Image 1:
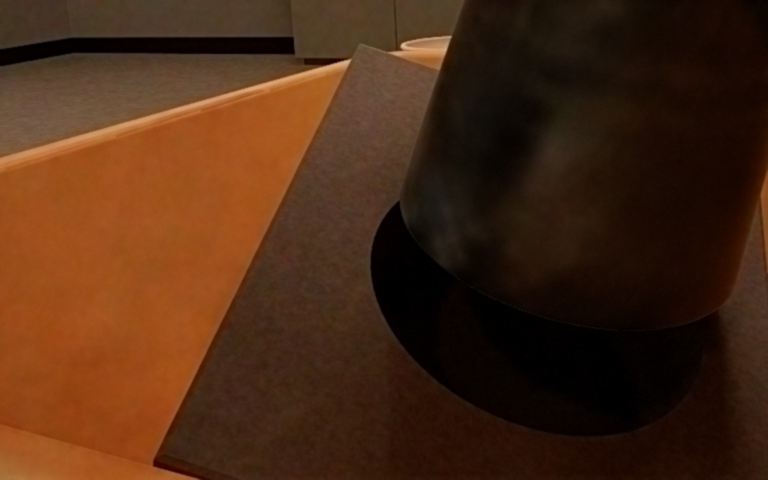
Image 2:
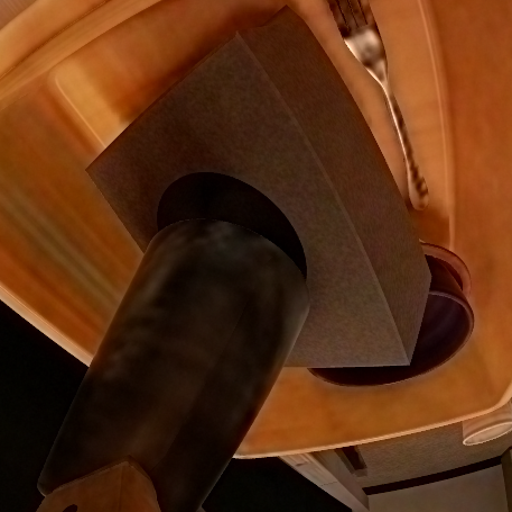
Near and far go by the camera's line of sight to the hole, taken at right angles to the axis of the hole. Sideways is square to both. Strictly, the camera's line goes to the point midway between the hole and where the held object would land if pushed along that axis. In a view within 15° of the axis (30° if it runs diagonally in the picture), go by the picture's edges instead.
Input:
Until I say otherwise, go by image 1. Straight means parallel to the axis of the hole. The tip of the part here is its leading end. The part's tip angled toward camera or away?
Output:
toward
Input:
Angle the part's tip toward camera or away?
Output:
away
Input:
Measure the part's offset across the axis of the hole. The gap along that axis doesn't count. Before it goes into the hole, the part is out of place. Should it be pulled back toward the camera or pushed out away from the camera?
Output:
Pulled back
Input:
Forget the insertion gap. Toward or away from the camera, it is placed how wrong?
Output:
Too far away from the camera
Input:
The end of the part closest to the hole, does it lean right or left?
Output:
It leans right.
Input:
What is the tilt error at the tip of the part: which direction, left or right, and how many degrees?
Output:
Right, 9°
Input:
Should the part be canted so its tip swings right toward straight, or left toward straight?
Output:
Left
